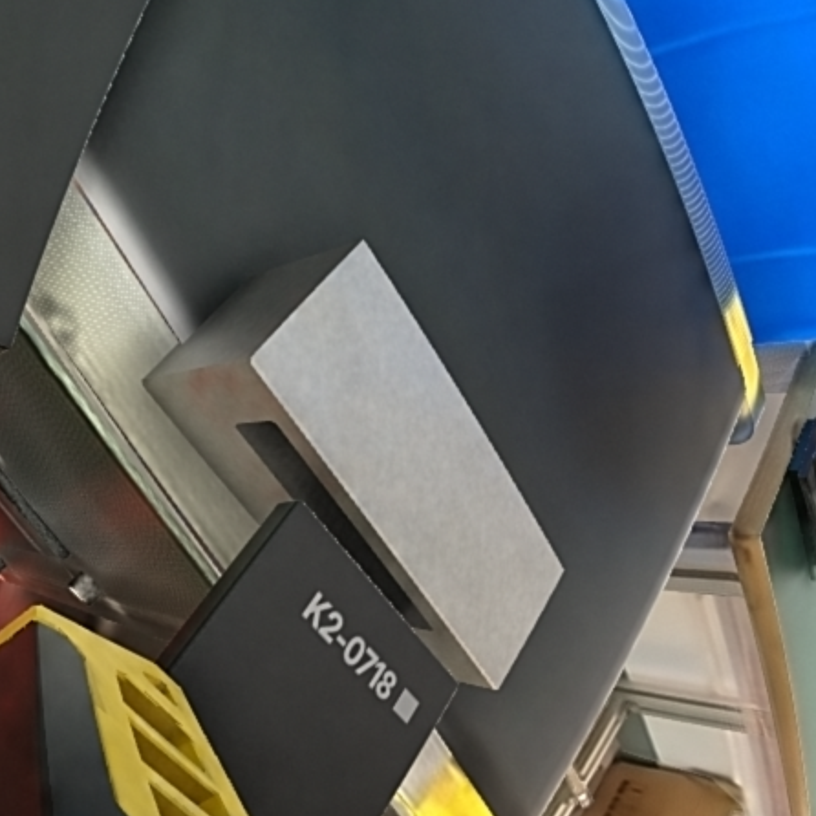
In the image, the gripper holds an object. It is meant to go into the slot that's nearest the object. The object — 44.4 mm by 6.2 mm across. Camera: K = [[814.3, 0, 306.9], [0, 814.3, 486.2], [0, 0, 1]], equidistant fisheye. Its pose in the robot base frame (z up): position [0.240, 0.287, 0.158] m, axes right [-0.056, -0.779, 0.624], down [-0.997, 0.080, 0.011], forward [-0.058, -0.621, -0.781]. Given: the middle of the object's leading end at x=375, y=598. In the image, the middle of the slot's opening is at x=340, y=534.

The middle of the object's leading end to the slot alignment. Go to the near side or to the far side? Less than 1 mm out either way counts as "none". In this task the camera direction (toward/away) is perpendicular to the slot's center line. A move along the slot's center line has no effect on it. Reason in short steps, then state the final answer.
Leading end at x=375, y=598, slot at x=340, y=534
Gap along the axis ≈ 5.5 mm
Pushed straight in, it lands at x=393, y=572
Its miss has a component of 0.2 px to the far side
Scale that way ≈ 2.58 px/mm
Offset = 0.2 / 2.58 = 0.1 mm
Answer: none

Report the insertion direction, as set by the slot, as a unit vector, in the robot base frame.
[0.65, -0.76, 0.00]

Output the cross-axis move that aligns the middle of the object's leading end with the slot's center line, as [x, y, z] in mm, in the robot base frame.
[6.4, 5.5, -6.2]

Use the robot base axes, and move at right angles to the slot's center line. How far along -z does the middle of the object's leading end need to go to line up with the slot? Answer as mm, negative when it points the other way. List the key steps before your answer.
Move right ≈ -10.5 mm, along [-0.61, -0.52, 0.60]
Move to the far side ≈ -0.1 mm, along [-0.45, -0.39, -0.80]
z: -10.5 × 0.6 + -0.1 × -0.8 = -6.2 mm
Answer: 6.2

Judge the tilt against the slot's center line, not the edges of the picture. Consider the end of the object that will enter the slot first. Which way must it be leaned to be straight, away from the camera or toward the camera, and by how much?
Toward the camera, 4°

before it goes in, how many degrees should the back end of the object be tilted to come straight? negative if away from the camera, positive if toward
-4°

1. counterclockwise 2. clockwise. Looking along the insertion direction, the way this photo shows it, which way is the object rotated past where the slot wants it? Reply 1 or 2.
1

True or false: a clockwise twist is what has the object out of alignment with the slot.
False
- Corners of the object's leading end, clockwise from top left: x=277, y=500, x=301, y=496, x=462, y=683, x=436, y=681
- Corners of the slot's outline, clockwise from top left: x=232, y=424, x=273, y=420, x=435, y=631, x=391, y=623
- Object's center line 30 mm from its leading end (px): x=271, y=753
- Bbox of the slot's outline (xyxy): [232, 420, 435, 631]
